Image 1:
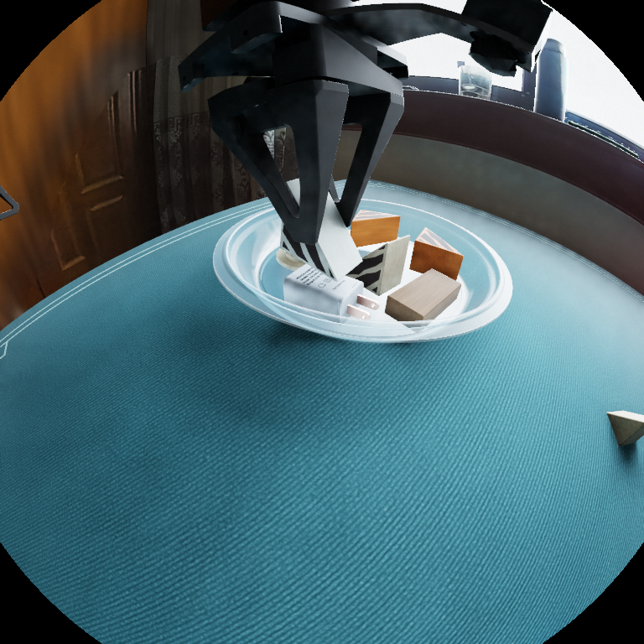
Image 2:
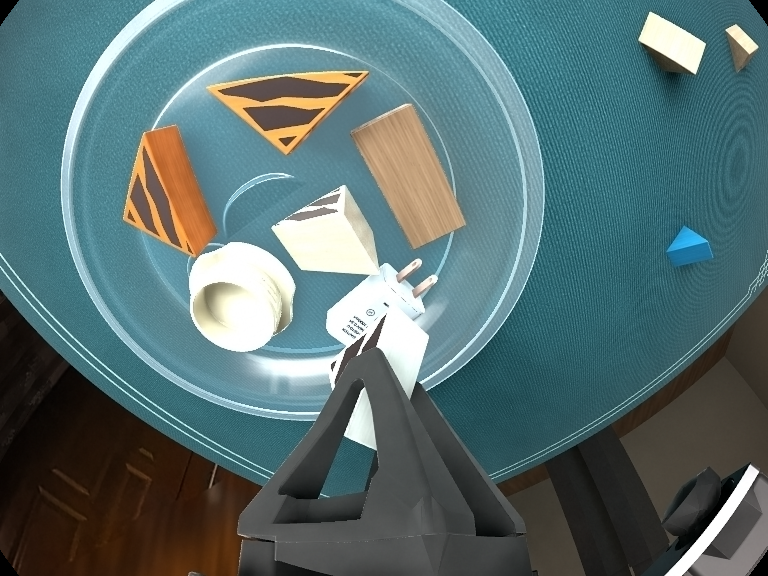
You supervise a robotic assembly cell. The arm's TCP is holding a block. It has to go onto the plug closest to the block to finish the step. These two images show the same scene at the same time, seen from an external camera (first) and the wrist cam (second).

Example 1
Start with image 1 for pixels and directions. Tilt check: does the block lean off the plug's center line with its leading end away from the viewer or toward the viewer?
Away
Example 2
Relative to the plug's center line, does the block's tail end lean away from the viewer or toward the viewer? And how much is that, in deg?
10 degrees toward
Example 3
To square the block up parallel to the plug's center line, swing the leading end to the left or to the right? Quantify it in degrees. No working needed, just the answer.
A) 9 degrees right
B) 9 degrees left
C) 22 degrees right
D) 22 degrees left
A
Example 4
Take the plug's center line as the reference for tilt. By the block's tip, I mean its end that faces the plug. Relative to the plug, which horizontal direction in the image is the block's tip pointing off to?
Left
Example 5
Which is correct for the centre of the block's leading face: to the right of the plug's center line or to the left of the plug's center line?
Left
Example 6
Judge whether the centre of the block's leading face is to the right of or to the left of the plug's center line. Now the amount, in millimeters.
1.6 mm left
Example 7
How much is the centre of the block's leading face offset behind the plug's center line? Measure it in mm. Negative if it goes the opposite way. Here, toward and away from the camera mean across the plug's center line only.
-0.7
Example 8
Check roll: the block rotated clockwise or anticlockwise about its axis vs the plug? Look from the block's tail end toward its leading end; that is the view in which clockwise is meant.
Clockwise
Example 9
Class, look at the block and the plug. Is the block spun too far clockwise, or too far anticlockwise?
clockwise
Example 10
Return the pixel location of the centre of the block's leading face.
(321, 254)
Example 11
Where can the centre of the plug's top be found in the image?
(323, 278)
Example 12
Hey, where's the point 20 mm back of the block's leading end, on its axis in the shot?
(327, 225)
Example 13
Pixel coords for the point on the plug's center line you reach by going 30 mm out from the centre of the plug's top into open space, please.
(324, 233)
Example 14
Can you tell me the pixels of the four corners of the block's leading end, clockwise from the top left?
(279, 248), (308, 231), (362, 261), (336, 283)
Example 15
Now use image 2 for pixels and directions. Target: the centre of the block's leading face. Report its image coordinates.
(378, 350)
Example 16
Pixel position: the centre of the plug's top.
(375, 323)
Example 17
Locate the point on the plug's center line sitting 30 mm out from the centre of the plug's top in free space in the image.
(380, 368)
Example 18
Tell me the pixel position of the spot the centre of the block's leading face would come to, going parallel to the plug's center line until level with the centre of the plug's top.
(376, 326)
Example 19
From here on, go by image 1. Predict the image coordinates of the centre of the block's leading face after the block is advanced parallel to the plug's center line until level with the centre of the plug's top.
(320, 279)
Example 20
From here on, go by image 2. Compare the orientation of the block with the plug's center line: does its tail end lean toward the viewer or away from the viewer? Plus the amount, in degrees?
5 degrees toward
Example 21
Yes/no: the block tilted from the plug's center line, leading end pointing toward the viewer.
No
